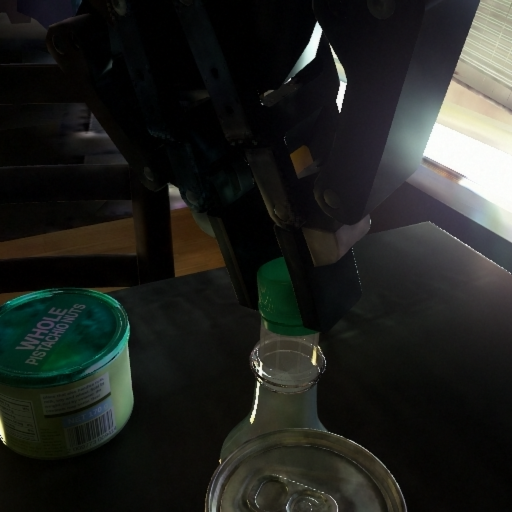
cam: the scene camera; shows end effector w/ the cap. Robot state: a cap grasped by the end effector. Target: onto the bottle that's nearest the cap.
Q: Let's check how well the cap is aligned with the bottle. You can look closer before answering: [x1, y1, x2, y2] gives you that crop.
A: [230, 250, 360, 380]
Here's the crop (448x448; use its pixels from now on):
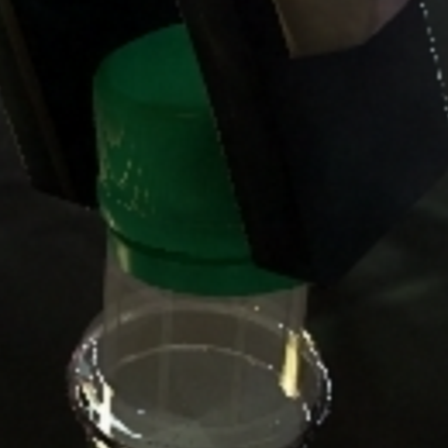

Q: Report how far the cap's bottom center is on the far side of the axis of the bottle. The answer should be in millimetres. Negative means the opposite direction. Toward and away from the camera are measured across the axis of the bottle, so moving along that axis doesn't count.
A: -3

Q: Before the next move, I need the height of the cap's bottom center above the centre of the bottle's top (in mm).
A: 4

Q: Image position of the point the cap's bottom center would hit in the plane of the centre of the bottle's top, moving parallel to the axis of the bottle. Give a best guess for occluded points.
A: (237, 273)

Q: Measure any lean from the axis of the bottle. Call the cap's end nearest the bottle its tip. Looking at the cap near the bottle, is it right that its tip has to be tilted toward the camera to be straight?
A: No

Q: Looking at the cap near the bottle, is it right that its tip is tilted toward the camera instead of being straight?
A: Yes

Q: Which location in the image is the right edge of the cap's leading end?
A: (372, 230)

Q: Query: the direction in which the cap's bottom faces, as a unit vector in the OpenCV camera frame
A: [0.10, 0.93, 0.34]

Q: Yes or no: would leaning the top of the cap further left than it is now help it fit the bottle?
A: no

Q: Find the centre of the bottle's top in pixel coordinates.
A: (207, 249)

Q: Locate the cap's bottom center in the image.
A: (240, 236)
